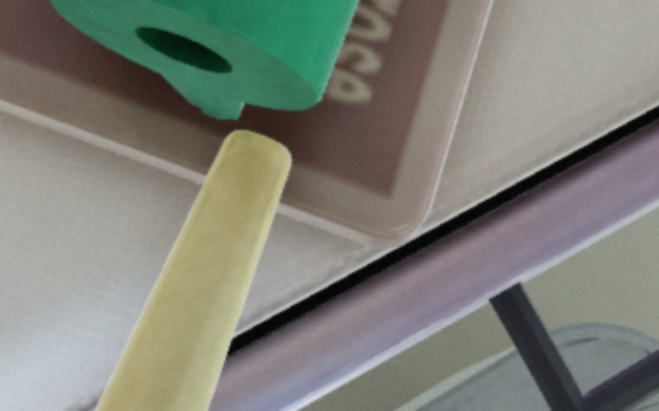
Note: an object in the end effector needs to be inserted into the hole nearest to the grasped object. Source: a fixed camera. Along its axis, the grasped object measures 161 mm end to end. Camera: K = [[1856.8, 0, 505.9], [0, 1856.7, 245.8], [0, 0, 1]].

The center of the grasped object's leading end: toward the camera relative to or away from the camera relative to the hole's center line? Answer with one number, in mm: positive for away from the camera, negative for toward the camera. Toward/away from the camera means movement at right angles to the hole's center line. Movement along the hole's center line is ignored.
0.7
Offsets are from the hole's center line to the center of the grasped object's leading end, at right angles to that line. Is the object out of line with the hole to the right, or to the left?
right
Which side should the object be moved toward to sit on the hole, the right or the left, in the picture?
left
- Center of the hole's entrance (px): (184, 50)
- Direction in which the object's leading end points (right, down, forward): [0.33, -0.92, 0.19]
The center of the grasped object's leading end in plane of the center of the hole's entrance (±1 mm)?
No
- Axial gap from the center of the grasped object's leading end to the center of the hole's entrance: 5.3 mm
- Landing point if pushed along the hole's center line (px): (281, 91)
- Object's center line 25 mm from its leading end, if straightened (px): (172, 372)
